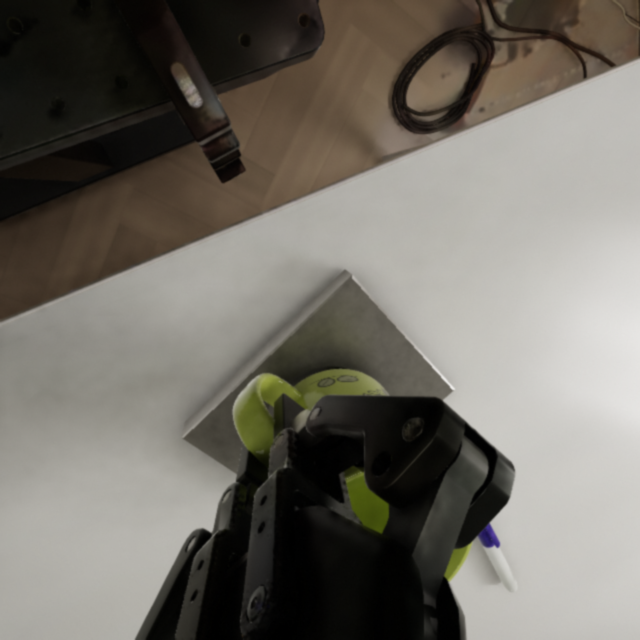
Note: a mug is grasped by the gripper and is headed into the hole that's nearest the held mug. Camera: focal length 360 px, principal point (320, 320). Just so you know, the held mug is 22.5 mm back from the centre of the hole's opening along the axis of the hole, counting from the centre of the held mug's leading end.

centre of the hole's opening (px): (324, 418)
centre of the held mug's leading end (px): (334, 425)
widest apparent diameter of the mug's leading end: 124 px
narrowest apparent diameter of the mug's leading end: 105 px
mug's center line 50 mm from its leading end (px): (354, 476)
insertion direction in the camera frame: [-0.20, -0.33, 0.92]
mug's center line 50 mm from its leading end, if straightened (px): (356, 480)
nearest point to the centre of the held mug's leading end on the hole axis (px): (331, 438)
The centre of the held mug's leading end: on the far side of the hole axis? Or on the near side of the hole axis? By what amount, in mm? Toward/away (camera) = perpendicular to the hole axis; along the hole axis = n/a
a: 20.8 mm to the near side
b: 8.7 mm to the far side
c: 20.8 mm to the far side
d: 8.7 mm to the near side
d
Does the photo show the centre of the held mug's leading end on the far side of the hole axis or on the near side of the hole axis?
near side
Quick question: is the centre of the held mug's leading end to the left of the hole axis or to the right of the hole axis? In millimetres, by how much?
right, 4.9 mm
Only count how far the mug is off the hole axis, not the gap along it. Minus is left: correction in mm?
-4.9 mm
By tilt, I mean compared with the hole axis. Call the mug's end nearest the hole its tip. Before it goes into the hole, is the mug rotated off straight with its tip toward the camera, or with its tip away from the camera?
It's rotated with its tip away from the camera.
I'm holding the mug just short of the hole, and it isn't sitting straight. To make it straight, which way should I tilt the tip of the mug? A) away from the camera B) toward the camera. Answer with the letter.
B
